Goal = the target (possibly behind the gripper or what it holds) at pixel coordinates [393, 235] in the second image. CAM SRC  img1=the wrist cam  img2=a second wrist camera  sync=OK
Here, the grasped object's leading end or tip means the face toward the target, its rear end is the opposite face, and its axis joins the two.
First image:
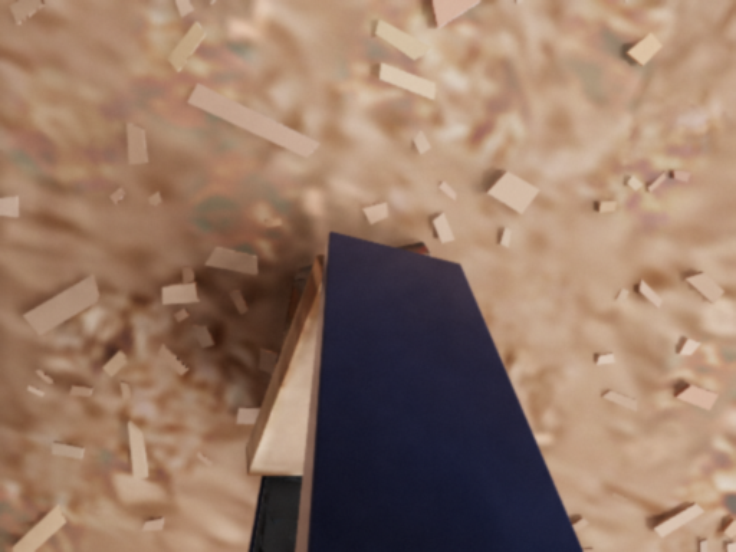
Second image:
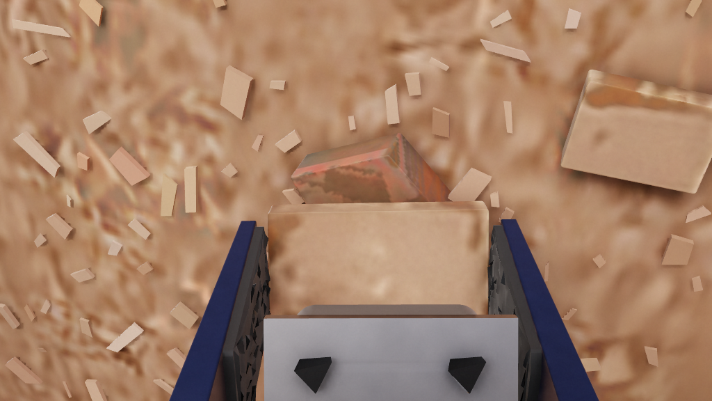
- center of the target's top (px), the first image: (342, 345)
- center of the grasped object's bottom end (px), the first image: (340, 365)
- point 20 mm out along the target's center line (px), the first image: (342, 378)
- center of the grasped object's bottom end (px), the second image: (377, 266)
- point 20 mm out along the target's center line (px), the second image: (375, 277)
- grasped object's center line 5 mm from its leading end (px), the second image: (378, 272)
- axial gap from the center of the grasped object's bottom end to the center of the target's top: 14.3 mm
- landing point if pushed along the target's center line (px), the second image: (390, 237)
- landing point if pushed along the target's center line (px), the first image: (341, 342)
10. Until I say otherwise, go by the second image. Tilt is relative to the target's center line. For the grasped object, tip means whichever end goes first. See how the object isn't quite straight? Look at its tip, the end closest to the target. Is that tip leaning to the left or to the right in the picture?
Left
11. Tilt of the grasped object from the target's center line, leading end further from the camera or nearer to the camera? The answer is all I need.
further
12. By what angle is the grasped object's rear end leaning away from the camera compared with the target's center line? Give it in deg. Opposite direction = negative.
-20
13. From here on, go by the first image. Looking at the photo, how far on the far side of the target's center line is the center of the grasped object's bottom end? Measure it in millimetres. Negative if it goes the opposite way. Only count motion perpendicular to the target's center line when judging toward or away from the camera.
-0.8
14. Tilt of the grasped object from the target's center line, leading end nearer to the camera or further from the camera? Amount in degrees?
nearer, 18°
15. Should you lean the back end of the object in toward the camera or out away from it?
toward
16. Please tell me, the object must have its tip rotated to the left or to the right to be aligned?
To the right.
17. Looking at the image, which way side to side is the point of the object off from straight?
Left
